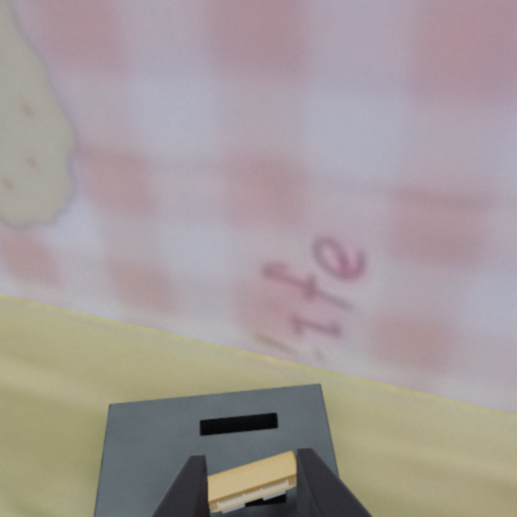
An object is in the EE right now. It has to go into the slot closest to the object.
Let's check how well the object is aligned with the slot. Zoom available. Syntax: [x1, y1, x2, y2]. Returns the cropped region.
[180, 297, 400, 517]
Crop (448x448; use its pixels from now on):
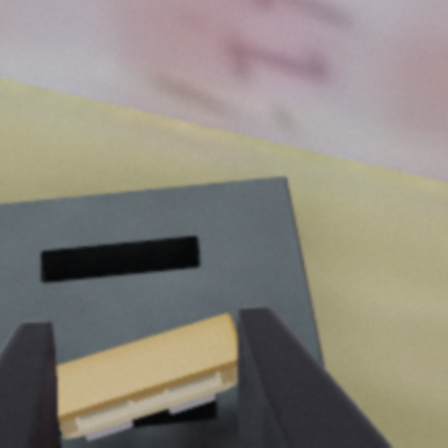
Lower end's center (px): (151, 417)
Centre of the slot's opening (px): (129, 407)
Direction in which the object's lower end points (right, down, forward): [0.04, 0.62, 0.79]
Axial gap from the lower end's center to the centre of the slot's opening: 2 mm
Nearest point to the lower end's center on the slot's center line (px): (128, 400)
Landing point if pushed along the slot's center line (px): (152, 425)
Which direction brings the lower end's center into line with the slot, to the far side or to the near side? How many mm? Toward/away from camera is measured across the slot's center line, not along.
Far side, 2 mm
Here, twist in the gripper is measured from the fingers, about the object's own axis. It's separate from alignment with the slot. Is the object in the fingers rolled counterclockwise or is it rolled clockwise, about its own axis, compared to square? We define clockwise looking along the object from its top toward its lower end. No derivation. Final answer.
Counterclockwise
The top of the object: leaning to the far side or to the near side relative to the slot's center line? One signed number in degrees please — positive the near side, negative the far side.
11
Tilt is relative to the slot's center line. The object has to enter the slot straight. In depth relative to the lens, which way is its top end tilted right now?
Toward the lens
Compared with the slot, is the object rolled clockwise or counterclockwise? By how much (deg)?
Counterclockwise, 11 degrees
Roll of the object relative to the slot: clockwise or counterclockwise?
Counterclockwise
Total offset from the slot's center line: 3 mm
